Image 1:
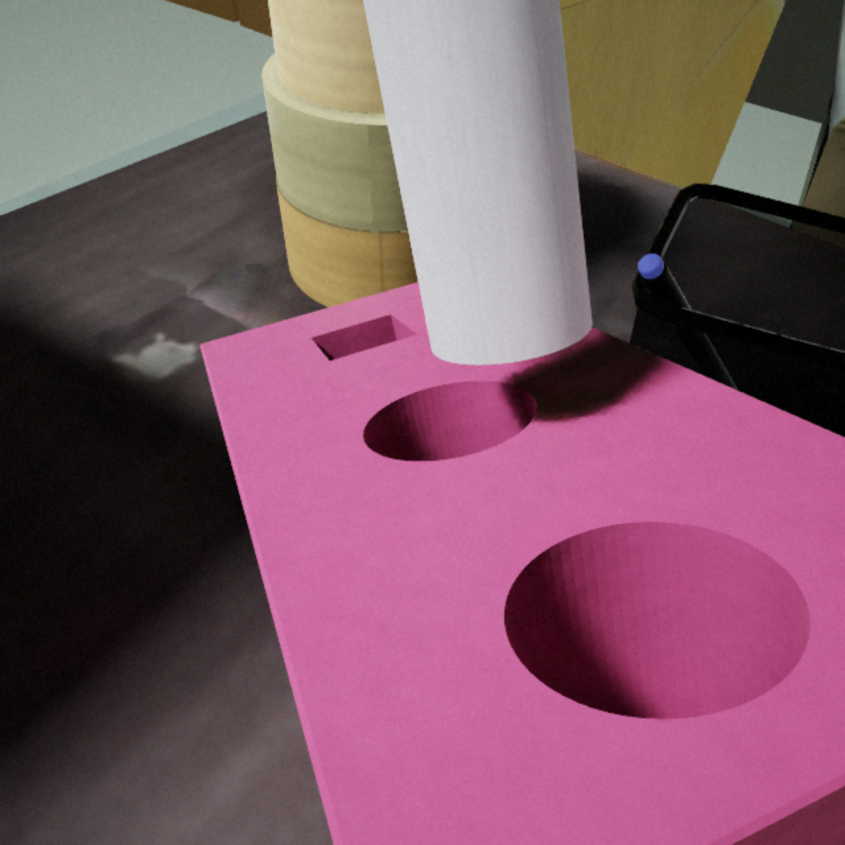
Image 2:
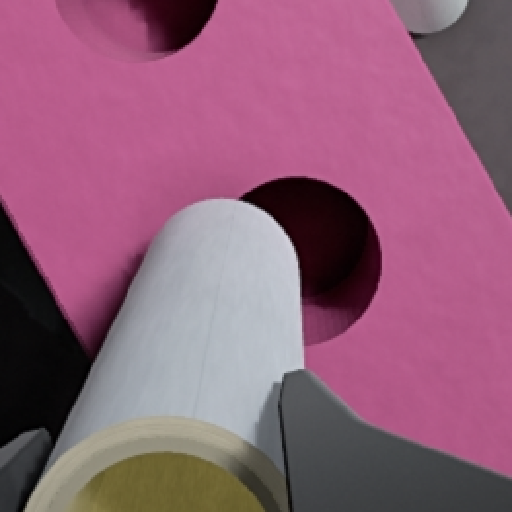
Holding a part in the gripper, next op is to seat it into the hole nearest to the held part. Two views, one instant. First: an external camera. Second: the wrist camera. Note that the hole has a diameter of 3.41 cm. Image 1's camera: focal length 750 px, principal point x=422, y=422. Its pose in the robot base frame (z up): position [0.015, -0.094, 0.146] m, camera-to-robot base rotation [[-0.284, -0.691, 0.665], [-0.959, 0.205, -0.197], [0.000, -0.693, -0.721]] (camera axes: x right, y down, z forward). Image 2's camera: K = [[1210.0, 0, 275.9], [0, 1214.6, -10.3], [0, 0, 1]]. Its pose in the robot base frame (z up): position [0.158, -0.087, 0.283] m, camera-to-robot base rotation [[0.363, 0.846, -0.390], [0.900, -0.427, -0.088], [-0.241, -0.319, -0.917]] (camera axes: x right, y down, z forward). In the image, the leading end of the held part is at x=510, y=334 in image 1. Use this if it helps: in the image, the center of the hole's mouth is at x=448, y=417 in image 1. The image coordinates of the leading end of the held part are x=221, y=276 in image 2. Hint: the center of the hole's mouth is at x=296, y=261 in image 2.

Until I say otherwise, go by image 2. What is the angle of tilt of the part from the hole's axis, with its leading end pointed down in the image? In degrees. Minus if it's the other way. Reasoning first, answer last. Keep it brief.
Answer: Leading end at x=221, y=276
50 mm back along its center line: x=204, y=363
If it were straight, that would be at x=204, y=357
The difference has a component of 5.5 px down in the image
At about 6.86 px/mm, that's 5.5 / 6.86 = 0.8 mm
Its tail end leans asin(0.8 / 50) = 1° that way, so its leading end points up in the image
So: -1
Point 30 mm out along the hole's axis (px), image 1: x=419, y=267
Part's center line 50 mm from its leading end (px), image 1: x=464, y=26
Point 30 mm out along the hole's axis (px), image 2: x=298, y=300
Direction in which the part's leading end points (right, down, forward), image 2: [0.00, -0.02, 1.00]
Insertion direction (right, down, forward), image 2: [0.00, 0.00, 1.00]
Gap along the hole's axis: 15.7 mm
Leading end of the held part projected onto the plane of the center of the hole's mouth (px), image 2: x=225, y=257
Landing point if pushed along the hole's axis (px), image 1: x=522, y=411
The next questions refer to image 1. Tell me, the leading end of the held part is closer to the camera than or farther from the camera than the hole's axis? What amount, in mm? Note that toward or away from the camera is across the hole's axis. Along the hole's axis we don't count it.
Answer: Closer, 3.2 mm
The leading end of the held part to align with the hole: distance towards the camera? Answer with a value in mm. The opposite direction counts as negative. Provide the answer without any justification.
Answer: -3.2
